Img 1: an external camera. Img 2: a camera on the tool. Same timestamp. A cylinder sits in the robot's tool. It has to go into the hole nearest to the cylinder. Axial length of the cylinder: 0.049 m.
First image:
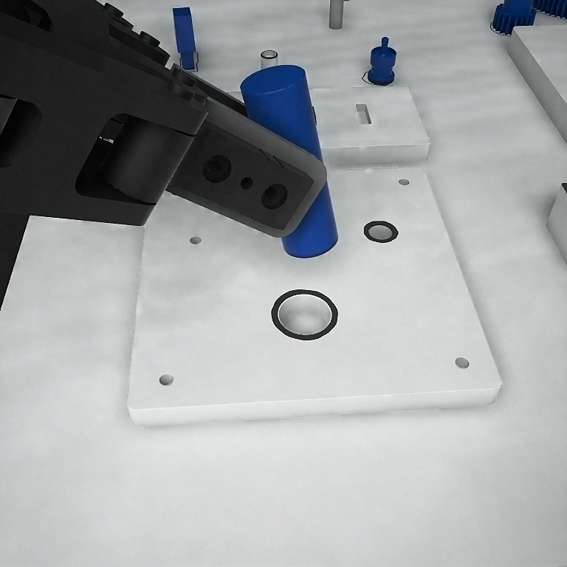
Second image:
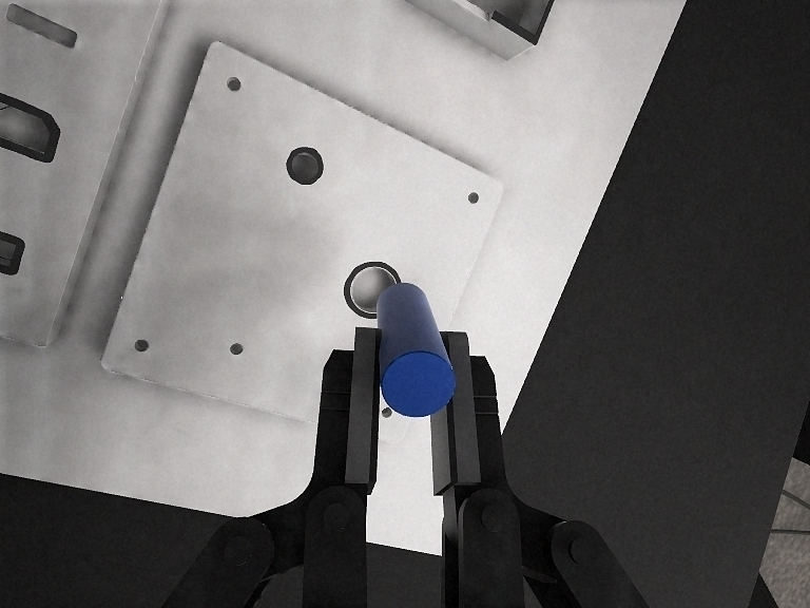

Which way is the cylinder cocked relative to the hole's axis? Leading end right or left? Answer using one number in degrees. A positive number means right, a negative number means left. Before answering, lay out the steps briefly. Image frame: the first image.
Leading end at [310, 242]
30 mm back along its center line: [288, 148]
If it were straight, that would be at [314, 153]
The difference has a component of 26.0 px left
At about 3.93 px/mm, that's 26.0 / 3.93 = 6.6 mm
Its tail end leans asin(6.6 / 30) = 13° that way, so its leading end points right
Final answer: 13
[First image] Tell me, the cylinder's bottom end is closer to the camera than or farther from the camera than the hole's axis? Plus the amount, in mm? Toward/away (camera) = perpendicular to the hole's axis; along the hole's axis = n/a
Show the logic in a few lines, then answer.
The first image: leading end at [310, 242], hole at [304, 313]
The second image: leading end at [402, 307], hole at [374, 290]
Let g be the gap along the axis, d the offset away from the first image's camera, and s the offset to the right in the first image
s ≈ 1.0 mm
In the first image it looks 20.5 mm out along the axis: 0.66 g + 0.75 d = 20.5
In the second image it looks 10.0 mm out along the axis: 0.27 g - 0.95 d - 0.16 s = 10.0
Solving: g = 32.7 mm, d = -1.4 mm
Final answer: closer, 1.4 mm
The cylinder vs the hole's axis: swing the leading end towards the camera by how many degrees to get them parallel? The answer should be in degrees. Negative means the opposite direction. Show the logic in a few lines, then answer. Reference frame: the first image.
If it were straight, the cylinder would be seen about 48° from end-on
It's seen about 55° from end-on
Its tail end leans 55 - 48 = 7° farther from the camera, so its leading end points closer to the camera
Final answer: -7
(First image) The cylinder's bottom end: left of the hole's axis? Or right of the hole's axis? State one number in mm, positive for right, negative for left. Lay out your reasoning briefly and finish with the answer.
Leading end at [310, 242], hole at [304, 313]
Gap along the axis ≈ 32.6 mm
Pushed straight in, it lands at [307, 317]
Its miss has a component of 3.2 px right
Scale that way ≈ 3.11 px/mm
Offset = 3.2 / 3.11 = 1.0 mm
Final answer: 1.0
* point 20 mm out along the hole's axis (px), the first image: [306, 269]
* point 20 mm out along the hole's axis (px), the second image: [386, 300]
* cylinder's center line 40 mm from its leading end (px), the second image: [414, 366]
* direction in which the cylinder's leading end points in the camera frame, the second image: [-0.07, -0.33, 0.94]
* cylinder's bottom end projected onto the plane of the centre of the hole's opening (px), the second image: [379, 289]
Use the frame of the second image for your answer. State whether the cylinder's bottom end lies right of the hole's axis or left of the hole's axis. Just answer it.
right
